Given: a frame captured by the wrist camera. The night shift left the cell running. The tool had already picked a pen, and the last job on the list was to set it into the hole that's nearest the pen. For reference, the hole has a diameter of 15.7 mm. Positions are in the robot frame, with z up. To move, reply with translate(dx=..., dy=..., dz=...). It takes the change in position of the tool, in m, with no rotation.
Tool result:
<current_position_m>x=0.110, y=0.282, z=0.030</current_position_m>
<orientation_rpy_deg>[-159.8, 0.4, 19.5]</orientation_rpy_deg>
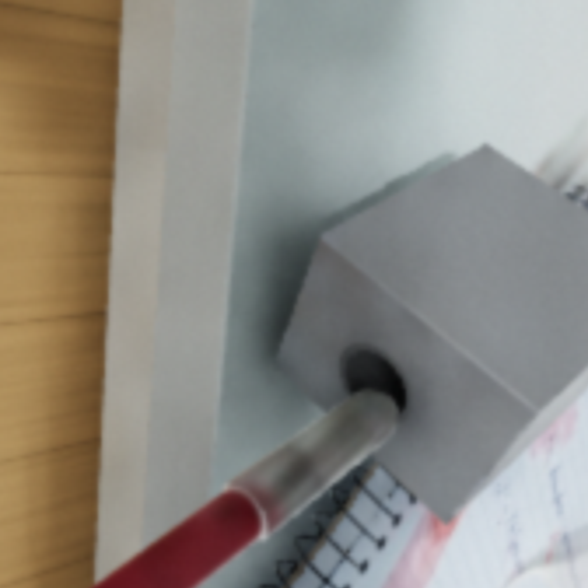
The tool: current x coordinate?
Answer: 0.110
